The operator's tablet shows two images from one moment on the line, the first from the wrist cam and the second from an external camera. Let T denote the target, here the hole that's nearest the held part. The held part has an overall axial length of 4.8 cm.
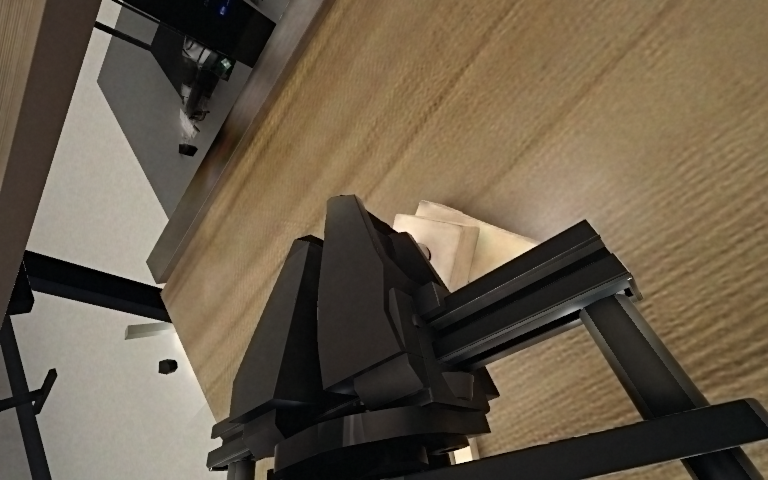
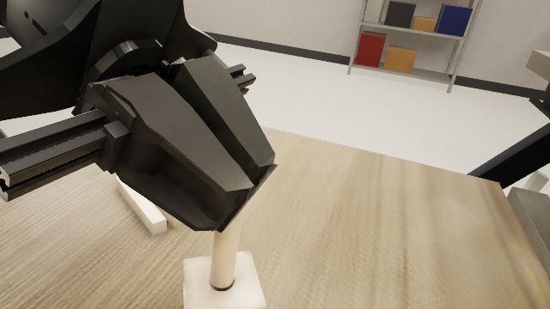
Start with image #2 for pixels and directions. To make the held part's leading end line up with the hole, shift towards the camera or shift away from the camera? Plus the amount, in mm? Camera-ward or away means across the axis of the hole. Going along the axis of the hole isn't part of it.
0.4 mm away

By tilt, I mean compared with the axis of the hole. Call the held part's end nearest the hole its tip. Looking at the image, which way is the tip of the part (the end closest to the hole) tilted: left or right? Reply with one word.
left

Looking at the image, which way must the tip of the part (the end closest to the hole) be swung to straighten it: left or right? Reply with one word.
right

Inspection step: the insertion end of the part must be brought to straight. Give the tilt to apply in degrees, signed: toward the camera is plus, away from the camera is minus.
3°

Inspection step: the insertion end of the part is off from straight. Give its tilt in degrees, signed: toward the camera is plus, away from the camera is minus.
-3°
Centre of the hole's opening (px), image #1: [419, 255]
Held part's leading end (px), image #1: [418, 255]
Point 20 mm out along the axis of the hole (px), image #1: [396, 259]
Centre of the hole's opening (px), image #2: [221, 280]
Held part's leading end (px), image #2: [221, 278]
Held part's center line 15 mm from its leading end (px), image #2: [224, 251]
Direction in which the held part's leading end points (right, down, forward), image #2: [-0.16, 0.85, 0.51]
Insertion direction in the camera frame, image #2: [-0.11, 0.88, 0.47]
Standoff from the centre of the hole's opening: 1.6 mm
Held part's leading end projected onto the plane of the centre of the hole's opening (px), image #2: [221, 281]
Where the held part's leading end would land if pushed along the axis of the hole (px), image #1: [420, 255]

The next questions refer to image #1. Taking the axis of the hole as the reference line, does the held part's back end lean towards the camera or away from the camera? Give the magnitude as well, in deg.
0°
